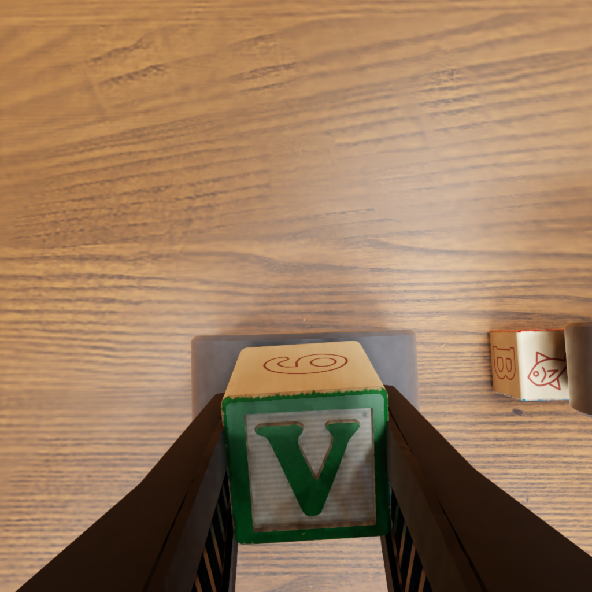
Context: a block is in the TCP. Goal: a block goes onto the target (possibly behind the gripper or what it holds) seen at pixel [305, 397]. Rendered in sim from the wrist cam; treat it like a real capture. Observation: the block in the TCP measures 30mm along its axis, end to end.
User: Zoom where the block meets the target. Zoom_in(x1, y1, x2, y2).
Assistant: zoom_in(220, 240, 440, 460)
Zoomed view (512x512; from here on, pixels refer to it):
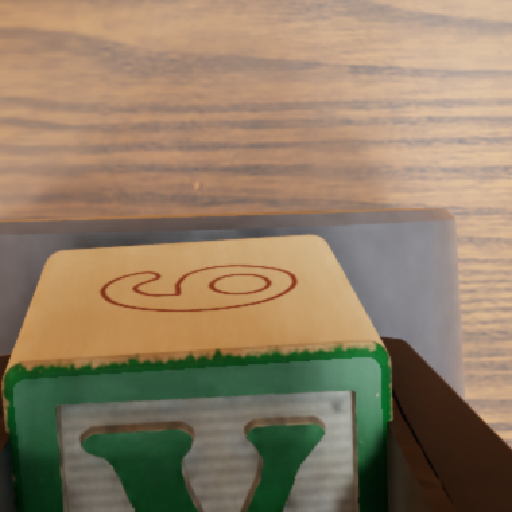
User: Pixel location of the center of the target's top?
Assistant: x=199, y=365
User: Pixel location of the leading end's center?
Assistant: x=194, y=373
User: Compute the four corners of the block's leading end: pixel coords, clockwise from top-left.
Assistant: x=43, y=248, x=328, y=230, x=338, y=491, x=67, y=509
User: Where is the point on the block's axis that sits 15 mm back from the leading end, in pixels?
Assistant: x=199, y=441
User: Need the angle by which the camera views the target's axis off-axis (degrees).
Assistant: 9
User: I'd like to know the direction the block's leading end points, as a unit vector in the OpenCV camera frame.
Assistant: [-0.01, -0.18, 0.98]
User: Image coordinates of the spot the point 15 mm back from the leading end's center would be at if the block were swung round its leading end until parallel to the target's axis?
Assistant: x=195, y=399
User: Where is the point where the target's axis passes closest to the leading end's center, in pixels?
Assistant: x=199, y=373
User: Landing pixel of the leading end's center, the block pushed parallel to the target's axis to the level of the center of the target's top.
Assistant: x=194, y=365
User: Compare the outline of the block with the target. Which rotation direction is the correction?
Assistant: Clockwise
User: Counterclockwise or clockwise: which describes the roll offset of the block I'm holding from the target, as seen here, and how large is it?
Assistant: Counterclockwise, 2°.
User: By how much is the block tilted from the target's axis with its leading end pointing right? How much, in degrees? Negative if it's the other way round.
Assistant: -1
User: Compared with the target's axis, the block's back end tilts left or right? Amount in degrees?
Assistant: 1 degree right
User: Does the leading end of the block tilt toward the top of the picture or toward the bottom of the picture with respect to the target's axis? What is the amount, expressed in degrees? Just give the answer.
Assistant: 15 degrees up
